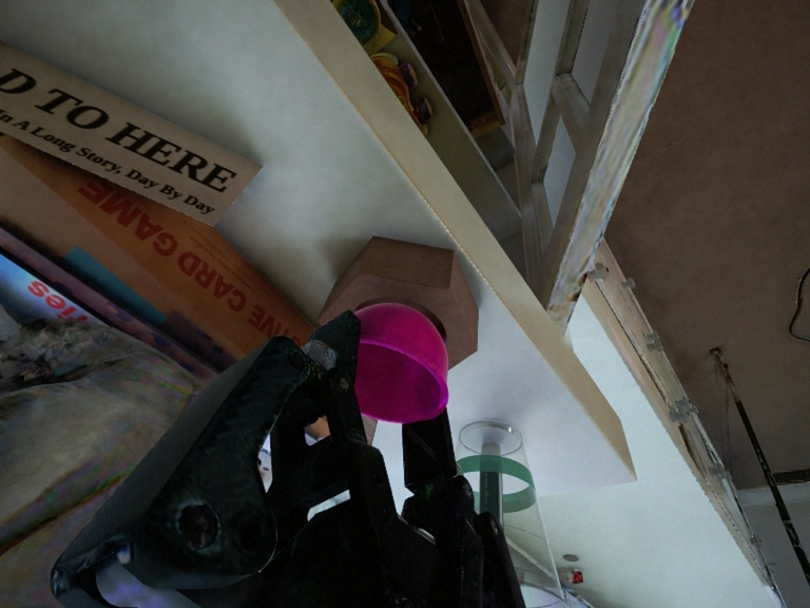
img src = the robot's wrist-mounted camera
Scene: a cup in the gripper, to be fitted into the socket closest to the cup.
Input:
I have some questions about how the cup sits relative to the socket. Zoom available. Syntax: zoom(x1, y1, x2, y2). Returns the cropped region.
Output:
zoom(240, 140, 530, 430)
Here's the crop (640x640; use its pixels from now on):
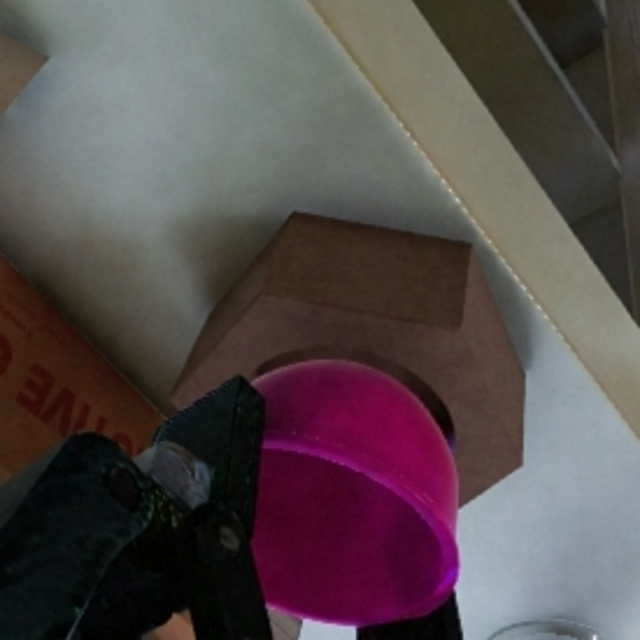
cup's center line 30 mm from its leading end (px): [313, 524]
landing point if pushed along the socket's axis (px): [361, 372]
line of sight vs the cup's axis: 49 degrees
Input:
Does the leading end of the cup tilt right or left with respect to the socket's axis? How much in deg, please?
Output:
right, 4 degrees
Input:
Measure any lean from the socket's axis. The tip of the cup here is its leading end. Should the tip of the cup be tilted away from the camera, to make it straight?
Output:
Yes
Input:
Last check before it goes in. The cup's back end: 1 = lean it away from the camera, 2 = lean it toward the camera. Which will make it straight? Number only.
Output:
2
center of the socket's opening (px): [343, 432]
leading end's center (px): [351, 414]
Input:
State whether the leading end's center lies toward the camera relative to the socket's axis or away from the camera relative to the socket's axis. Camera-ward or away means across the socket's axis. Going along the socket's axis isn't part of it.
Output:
toward
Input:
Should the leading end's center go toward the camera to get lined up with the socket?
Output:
no
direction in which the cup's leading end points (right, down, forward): [0.24, -0.68, 0.70]
